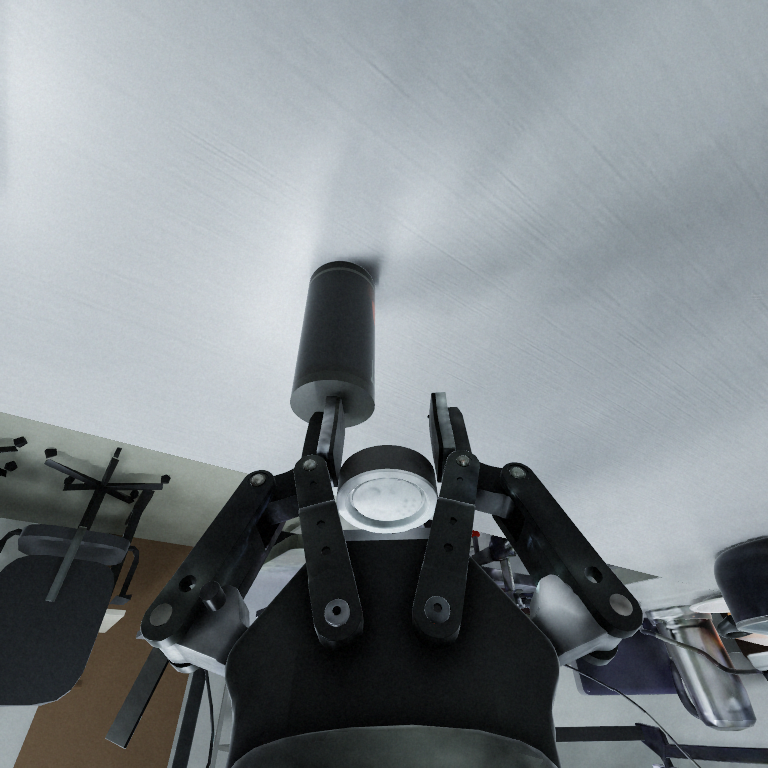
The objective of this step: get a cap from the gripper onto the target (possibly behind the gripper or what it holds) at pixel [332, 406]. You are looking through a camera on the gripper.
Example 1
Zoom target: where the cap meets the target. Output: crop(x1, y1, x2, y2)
crop(130, 260, 480, 610)
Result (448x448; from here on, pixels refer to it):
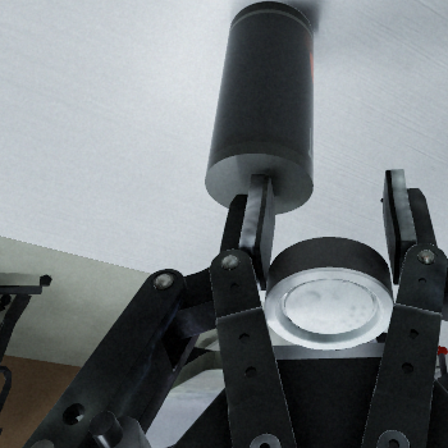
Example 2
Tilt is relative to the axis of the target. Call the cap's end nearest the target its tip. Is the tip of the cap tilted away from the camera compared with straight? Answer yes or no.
yes
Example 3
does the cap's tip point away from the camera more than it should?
yes
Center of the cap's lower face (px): (329, 279)
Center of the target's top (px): (259, 187)
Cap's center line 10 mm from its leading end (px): (329, 305)
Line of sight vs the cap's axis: 51°
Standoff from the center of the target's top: 0.0375 m
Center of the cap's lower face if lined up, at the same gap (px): (251, 280)
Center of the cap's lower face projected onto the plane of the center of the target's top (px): (327, 186)
